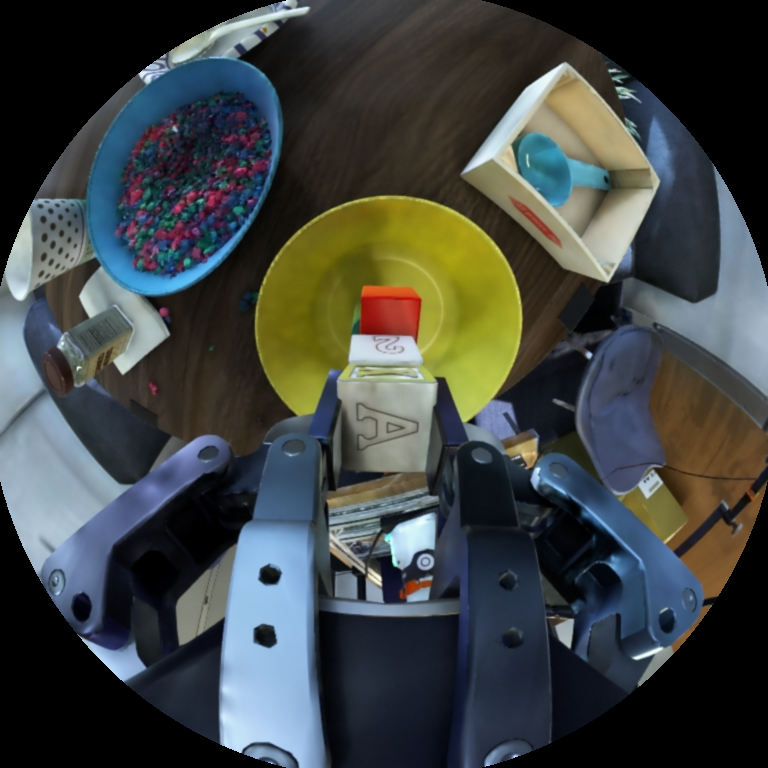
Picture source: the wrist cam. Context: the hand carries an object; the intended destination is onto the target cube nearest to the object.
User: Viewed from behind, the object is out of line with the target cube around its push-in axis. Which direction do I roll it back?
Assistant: Clockwise
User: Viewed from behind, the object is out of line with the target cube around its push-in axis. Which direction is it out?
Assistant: Counterclockwise
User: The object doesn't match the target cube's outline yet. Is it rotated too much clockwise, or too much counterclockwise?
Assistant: It's rotated too much counterclockwise.
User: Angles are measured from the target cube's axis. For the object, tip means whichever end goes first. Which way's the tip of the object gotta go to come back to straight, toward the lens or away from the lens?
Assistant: Toward
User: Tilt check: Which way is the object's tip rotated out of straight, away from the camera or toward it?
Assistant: The tip is rotated 17° away from the camera.
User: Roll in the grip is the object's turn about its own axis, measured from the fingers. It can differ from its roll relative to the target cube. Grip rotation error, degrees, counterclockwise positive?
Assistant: +3°
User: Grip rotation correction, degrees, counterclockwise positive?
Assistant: -3°
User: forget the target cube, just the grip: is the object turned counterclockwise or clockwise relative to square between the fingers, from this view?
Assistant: counterclockwise
